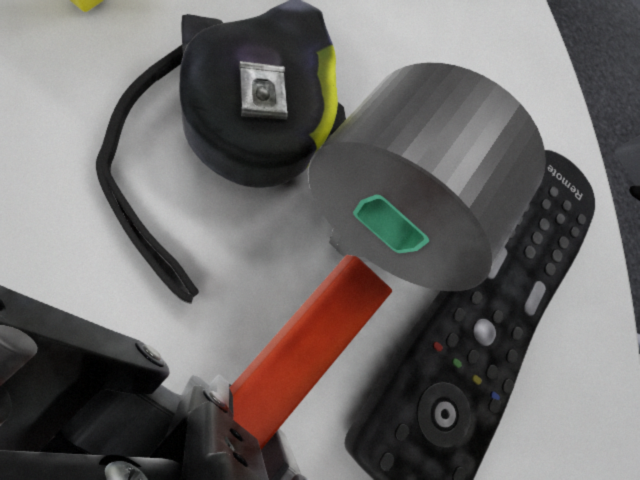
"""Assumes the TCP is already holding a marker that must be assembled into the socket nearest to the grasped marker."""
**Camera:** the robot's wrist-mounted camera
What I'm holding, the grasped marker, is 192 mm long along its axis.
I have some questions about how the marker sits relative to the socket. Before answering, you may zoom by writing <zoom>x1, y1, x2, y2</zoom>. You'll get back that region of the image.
<zoom>120, 100, 500, 480</zoom>
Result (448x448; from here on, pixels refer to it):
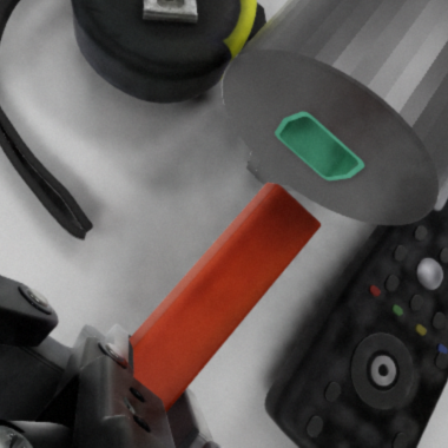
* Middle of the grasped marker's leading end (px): x=291, y=204
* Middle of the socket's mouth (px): x=316, y=148
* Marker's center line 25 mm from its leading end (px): x=236, y=269
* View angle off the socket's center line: 61 degrees
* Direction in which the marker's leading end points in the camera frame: [0.66, -0.73, 0.20]
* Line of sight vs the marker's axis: 78 degrees
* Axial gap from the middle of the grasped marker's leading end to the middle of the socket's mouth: 18.0 mm
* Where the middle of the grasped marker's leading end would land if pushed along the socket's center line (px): x=323, y=161
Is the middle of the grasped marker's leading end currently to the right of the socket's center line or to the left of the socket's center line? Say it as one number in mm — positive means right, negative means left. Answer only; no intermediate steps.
3.8
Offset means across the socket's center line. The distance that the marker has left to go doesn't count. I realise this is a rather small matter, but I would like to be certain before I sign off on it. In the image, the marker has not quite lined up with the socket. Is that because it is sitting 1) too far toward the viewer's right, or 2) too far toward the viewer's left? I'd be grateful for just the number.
1
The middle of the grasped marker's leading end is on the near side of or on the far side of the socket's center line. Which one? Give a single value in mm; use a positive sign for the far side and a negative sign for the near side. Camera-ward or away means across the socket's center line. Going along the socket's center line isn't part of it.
4.1
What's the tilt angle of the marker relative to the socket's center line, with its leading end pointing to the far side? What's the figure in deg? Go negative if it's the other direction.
-9
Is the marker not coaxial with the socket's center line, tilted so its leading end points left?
No
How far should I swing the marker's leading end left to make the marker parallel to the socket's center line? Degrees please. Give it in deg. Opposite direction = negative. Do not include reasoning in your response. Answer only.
4
